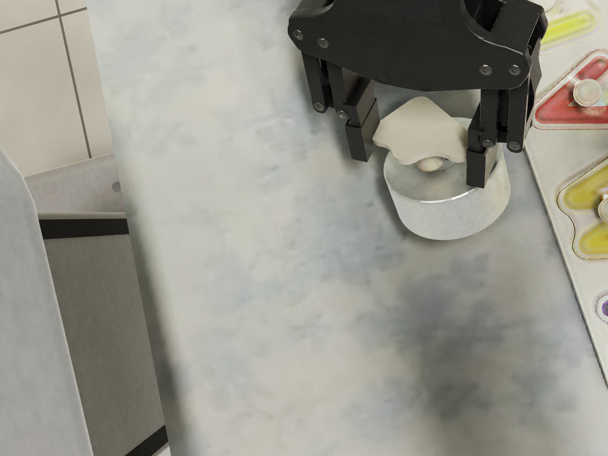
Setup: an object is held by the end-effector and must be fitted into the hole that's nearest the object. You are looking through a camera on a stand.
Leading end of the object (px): [432, 164]
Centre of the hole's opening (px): [441, 157]
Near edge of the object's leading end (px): [435, 172]
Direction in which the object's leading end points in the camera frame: [0.38, 0.58, 0.72]
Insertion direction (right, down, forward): [0.33, 0.64, 0.69]
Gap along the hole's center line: 1.8 mm
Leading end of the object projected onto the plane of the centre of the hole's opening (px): [433, 166]
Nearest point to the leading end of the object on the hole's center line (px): [440, 154]

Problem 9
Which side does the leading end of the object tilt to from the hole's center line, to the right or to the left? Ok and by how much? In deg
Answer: 3° right

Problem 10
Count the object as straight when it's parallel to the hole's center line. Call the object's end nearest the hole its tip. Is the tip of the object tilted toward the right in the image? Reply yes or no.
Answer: yes

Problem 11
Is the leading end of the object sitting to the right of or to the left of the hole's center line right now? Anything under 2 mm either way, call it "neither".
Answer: Left

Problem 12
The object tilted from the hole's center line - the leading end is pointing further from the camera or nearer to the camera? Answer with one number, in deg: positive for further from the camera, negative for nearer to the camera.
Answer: 3

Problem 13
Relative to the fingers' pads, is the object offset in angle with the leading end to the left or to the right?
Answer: Right

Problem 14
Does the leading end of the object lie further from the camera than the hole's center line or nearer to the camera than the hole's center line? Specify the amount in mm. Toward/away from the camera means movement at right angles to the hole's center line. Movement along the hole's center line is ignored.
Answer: 4.3 mm nearer

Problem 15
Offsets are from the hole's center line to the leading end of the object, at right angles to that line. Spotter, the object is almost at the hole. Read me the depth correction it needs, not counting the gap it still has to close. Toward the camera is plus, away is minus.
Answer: -4.3 mm
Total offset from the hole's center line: 6.0 mm
